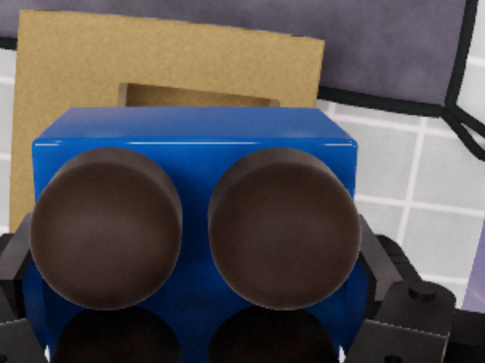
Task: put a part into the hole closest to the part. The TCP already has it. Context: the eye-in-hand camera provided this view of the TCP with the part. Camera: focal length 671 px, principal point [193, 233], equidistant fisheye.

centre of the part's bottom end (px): [193, 228]

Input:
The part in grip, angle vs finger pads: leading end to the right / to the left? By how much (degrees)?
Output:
0°
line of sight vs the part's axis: 19°
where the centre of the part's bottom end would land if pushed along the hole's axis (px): [195, 147]
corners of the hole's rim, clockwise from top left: [119, 81], [281, 100], [259, 251], [106, 235]
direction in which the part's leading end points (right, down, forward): [-0.01, -0.34, 0.94]

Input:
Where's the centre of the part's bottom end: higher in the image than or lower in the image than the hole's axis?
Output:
higher

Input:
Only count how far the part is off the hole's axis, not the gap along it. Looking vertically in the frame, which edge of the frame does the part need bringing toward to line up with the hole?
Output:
The bottom edge

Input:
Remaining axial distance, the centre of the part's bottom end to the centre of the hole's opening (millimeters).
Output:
Can't tell exactly when looking along the axis: probably 92 to 120 mm. A look from the side would help.
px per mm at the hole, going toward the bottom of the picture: 2.4
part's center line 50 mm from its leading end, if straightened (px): [191, 314]
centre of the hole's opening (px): [191, 169]

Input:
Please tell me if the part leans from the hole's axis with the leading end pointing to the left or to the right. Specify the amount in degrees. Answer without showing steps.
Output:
left, 1°

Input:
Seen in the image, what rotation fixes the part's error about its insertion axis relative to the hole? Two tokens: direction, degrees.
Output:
clockwise 6
